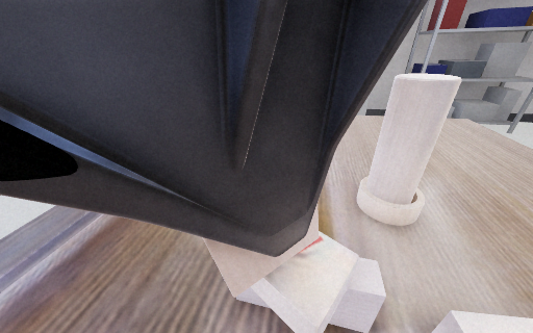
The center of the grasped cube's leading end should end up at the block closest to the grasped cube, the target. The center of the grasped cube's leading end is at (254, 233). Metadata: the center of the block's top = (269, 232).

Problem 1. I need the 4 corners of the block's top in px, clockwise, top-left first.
(195, 214), (245, 186), (363, 255), (316, 329)
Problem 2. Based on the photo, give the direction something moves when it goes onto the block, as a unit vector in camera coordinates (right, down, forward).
[0.02, 0.87, 0.50]
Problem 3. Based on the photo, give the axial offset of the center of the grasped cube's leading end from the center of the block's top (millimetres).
8.5 mm
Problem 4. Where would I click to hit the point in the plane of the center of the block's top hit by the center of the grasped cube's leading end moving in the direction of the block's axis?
(255, 250)
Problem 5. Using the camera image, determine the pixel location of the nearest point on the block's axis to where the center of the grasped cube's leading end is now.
(268, 216)
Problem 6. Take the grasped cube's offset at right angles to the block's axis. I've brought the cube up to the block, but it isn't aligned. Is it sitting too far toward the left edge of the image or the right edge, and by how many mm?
The left edge, 5.3 mm
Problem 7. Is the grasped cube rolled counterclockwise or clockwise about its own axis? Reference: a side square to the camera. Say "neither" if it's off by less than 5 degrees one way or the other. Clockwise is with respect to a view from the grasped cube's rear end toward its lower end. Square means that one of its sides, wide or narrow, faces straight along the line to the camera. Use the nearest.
Counterclockwise
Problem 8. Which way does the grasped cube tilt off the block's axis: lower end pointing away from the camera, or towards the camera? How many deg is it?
Away, 3 degrees
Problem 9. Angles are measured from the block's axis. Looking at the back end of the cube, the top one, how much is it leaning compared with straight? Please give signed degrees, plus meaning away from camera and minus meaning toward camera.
-3°
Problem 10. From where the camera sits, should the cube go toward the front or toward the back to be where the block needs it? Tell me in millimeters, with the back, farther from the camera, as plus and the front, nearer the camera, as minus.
+7.9 mm
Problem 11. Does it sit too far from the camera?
No.
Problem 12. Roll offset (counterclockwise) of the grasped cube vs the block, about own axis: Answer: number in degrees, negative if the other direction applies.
-12
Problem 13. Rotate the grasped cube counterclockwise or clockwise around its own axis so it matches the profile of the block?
Counterclockwise
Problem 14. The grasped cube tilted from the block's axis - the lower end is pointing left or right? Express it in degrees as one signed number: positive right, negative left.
9
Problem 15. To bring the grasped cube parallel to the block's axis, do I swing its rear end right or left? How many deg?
Right, 9 degrees
